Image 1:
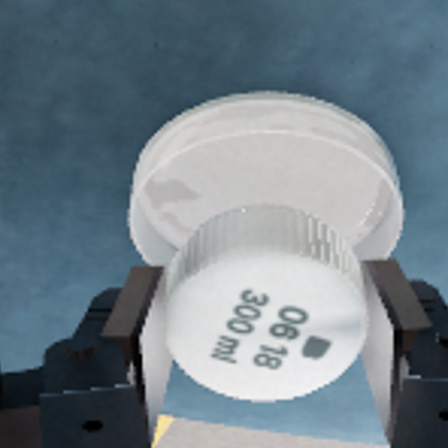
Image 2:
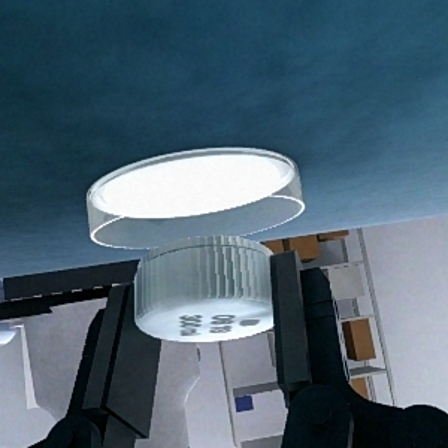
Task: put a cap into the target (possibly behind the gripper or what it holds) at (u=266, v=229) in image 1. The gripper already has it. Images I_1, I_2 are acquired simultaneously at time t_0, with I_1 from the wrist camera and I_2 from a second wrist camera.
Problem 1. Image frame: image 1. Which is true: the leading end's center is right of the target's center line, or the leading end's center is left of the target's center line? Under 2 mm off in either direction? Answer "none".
none
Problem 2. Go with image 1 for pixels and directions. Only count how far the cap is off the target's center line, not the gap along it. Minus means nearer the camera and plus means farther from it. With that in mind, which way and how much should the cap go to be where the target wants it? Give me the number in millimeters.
-3.4 mm
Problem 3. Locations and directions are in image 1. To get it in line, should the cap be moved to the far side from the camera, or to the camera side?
To the camera side, 3.4 mm.
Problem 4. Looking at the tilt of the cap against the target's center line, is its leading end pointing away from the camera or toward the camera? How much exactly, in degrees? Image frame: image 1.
away, 17°
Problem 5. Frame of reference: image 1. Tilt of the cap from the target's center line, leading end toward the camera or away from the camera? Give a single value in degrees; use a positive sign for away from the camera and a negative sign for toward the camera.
17
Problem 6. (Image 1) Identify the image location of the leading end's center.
(264, 280)
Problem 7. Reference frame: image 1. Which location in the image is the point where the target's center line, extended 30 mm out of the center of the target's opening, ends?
(268, 349)
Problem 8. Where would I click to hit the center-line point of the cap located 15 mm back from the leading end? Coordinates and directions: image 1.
(266, 326)
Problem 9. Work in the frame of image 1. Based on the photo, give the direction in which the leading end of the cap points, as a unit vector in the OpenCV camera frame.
[-0.02, -0.49, 0.87]
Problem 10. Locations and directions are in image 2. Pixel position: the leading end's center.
(207, 265)
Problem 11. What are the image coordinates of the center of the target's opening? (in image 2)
(199, 226)
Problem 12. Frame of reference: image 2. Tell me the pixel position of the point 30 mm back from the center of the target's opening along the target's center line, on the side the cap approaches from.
(215, 332)
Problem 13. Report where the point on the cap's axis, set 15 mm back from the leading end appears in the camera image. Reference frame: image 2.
(210, 316)
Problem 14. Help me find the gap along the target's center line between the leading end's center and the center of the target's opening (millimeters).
11.0 mm
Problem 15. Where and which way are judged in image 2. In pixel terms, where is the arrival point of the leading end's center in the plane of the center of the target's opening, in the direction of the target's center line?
(201, 228)
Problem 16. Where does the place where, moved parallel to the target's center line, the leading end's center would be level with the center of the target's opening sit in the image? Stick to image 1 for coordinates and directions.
(263, 239)
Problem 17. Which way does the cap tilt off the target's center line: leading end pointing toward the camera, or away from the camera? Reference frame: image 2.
away
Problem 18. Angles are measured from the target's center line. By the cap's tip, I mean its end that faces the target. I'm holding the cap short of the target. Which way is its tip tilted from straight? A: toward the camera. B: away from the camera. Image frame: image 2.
B
